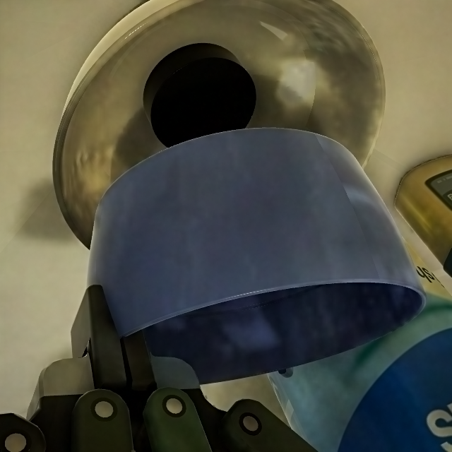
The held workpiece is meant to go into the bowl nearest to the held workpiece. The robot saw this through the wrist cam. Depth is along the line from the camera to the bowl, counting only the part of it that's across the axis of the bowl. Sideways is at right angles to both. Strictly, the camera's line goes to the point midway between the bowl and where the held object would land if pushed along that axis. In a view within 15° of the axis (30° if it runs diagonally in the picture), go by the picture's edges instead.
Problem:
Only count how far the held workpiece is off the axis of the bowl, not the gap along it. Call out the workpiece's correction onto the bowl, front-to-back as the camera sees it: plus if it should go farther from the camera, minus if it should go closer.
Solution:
+8.6 mm

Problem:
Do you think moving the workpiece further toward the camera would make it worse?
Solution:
Yes

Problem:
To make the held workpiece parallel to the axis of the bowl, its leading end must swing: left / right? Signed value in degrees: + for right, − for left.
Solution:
-14.7

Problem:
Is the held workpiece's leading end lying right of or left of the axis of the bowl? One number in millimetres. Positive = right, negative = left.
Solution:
-9.7

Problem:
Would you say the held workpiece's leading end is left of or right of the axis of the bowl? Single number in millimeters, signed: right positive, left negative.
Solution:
-9.7

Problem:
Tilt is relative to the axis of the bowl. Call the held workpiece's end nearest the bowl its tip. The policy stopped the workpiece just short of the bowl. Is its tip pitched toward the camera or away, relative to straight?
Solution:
Its tip is pitched toward the camera.

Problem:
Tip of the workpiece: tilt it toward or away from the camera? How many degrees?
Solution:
Away, 13.0°

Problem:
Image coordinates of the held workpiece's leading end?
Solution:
[229, 206]

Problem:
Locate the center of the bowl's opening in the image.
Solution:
[233, 161]

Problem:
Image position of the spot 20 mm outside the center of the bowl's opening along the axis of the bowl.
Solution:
[251, 192]

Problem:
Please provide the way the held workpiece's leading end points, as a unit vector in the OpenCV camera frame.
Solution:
[-0.19, -0.88, 0.44]

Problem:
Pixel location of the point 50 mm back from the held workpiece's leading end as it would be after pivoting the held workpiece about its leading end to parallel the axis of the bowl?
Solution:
[287, 314]

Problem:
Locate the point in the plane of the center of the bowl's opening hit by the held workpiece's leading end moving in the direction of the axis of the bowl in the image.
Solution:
[204, 160]
